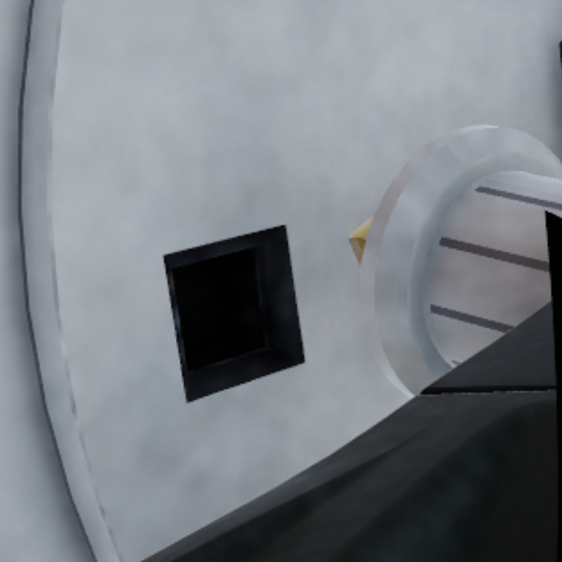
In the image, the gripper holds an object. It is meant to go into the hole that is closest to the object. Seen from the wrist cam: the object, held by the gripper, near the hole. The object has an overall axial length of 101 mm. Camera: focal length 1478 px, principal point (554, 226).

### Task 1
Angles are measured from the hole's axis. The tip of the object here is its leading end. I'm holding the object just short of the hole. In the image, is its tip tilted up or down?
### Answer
Up
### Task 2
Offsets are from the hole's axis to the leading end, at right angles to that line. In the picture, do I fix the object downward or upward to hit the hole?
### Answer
Fix it downward in the picture.
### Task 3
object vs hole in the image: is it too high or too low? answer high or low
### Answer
high
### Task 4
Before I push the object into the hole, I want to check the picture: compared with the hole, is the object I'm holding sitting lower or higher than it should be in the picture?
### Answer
higher
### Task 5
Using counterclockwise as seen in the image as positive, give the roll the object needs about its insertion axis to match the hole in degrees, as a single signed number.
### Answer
-22.7
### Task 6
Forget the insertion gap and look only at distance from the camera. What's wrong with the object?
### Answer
Too far from the camera.
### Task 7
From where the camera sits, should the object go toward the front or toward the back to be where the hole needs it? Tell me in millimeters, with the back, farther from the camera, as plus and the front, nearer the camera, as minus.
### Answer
-6 mm
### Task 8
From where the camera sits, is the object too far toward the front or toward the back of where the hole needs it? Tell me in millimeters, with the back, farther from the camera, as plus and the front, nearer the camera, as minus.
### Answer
+6 mm
